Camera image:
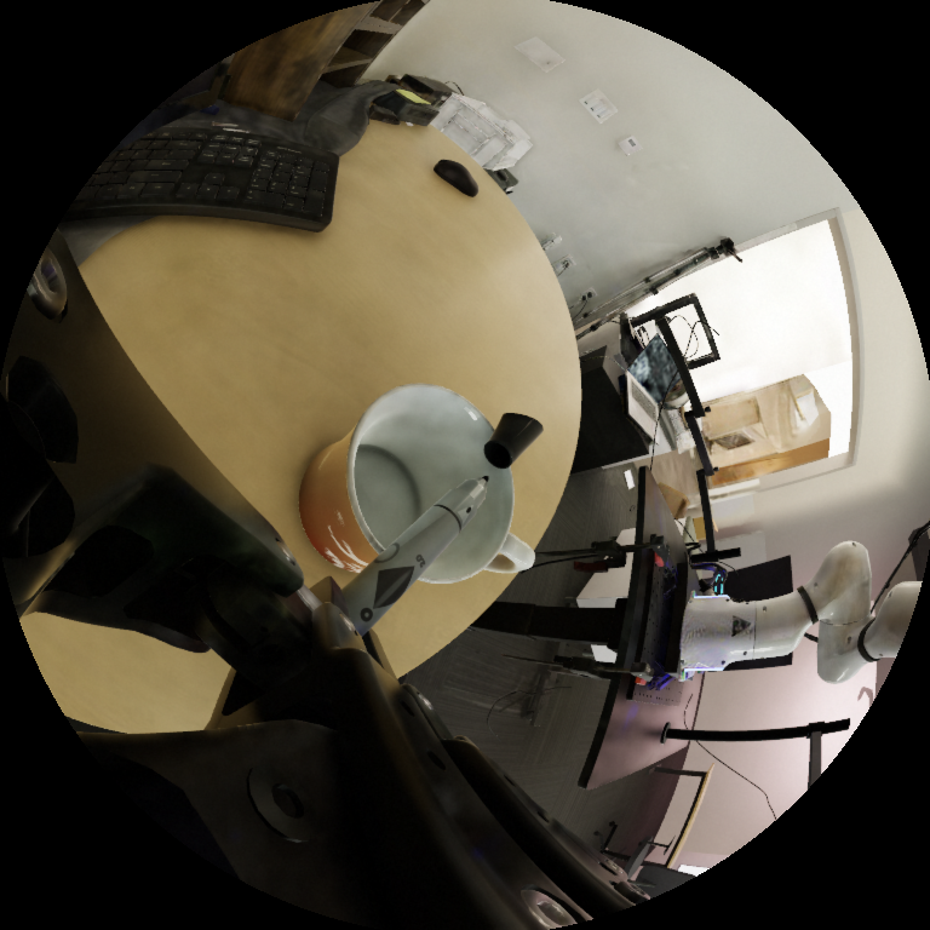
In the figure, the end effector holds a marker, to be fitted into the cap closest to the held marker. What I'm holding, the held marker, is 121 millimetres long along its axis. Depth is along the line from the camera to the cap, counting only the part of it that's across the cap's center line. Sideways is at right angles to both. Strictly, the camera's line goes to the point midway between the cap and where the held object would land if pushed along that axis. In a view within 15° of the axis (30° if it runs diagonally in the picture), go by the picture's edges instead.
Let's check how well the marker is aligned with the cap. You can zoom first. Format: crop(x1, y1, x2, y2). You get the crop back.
crop(450, 400, 580, 530)
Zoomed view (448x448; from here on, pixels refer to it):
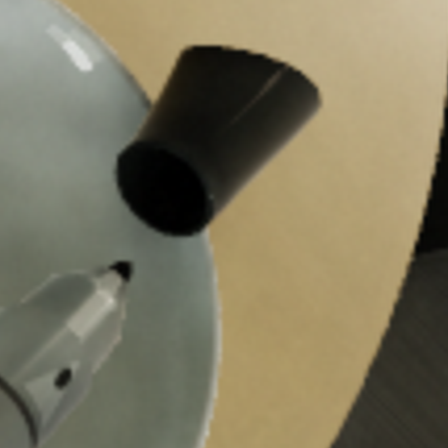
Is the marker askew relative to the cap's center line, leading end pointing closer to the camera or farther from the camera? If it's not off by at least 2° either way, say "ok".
farther
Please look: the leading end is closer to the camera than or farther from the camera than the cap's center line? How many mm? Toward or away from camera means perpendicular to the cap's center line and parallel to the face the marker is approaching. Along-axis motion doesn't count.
farther, 3.4 mm
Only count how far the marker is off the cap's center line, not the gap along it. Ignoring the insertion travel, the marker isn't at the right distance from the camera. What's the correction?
Bring it closer to the camera.
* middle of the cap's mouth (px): [163, 190]
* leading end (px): [132, 260]
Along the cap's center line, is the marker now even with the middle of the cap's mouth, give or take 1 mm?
no
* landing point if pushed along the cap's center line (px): [170, 221]
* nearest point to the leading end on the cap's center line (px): [124, 229]
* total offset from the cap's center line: 5.1 mm
